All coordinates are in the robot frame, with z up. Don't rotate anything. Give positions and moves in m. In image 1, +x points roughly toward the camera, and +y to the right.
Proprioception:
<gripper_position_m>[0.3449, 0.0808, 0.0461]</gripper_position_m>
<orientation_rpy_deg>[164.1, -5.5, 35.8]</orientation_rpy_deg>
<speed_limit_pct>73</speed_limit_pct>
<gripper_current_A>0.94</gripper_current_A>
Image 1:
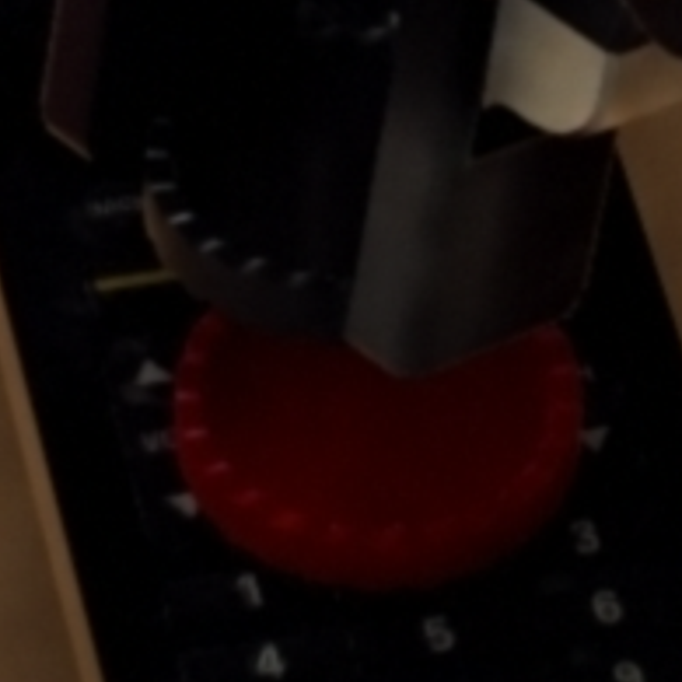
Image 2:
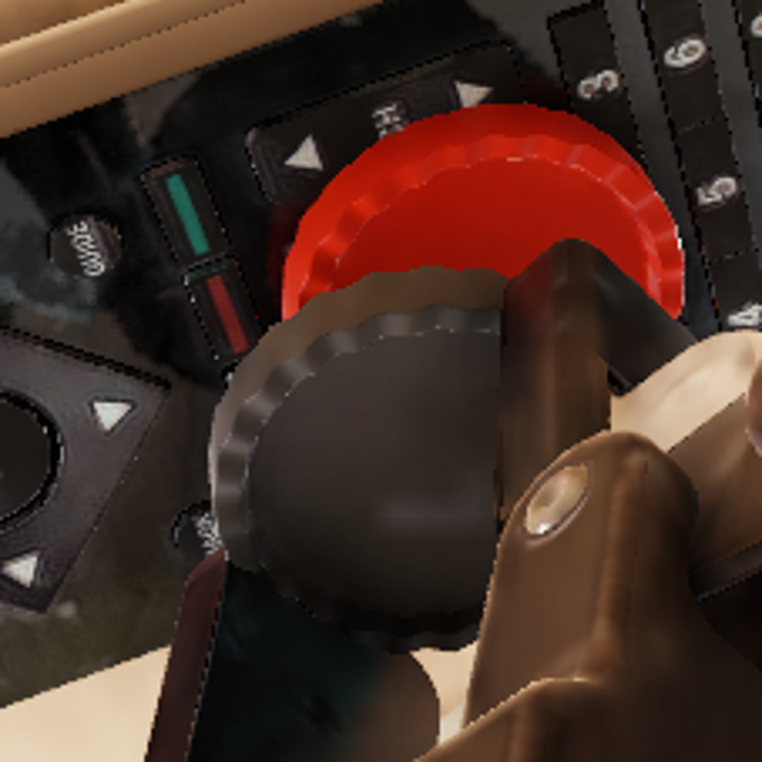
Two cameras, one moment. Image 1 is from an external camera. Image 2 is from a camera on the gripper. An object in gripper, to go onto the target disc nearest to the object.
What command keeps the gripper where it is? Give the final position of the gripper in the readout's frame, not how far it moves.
[0.3449, 0.0808, 0.0461]
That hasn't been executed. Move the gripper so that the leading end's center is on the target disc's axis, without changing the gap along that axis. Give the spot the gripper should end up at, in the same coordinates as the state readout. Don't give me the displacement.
[0.3539, 0.0823, 0.0461]
